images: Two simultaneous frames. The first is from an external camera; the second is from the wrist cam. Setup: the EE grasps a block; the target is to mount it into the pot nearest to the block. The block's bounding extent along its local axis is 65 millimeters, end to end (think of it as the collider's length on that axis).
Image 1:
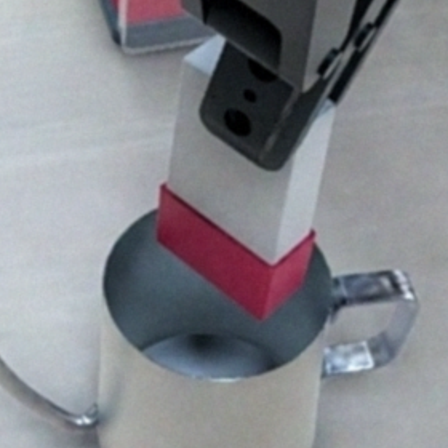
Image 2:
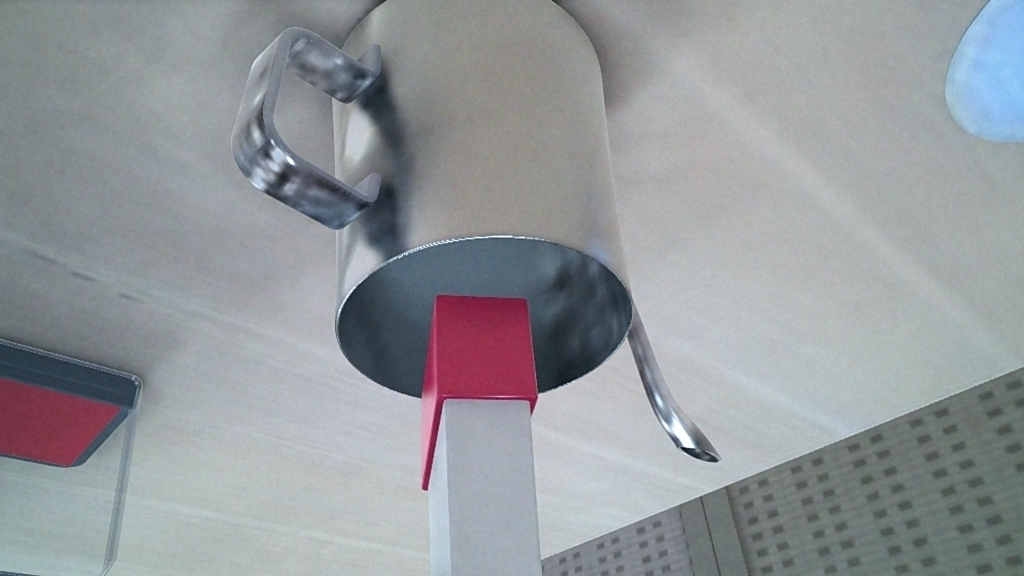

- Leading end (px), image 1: (227, 262)
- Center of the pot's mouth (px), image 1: (217, 281)
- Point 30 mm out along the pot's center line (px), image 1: (223, 209)
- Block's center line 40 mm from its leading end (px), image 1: (244, 160)
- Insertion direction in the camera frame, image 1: [0.01, 0.61, 0.79]
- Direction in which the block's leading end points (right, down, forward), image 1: [-0.03, 0.60, 0.80]
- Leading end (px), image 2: (470, 352)
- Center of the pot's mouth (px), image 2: (486, 331)
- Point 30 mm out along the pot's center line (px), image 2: (496, 462)
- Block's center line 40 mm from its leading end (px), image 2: (479, 541)
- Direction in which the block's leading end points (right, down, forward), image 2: [-0.07, -0.77, 0.63]
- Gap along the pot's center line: 0.005 m
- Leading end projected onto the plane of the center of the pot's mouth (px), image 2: (469, 331)
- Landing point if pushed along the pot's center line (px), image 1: (226, 274)
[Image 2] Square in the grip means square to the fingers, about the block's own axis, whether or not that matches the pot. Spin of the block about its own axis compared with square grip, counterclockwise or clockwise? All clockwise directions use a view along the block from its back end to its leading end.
Clockwise
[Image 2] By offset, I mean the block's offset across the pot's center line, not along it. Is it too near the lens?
Yes
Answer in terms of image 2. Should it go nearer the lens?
No
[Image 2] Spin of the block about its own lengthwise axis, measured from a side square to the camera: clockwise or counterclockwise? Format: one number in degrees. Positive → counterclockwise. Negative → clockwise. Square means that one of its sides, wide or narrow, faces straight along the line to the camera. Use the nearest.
-8
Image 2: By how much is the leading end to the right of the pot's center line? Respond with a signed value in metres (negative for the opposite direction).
-0.004
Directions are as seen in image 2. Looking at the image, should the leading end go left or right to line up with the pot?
Right
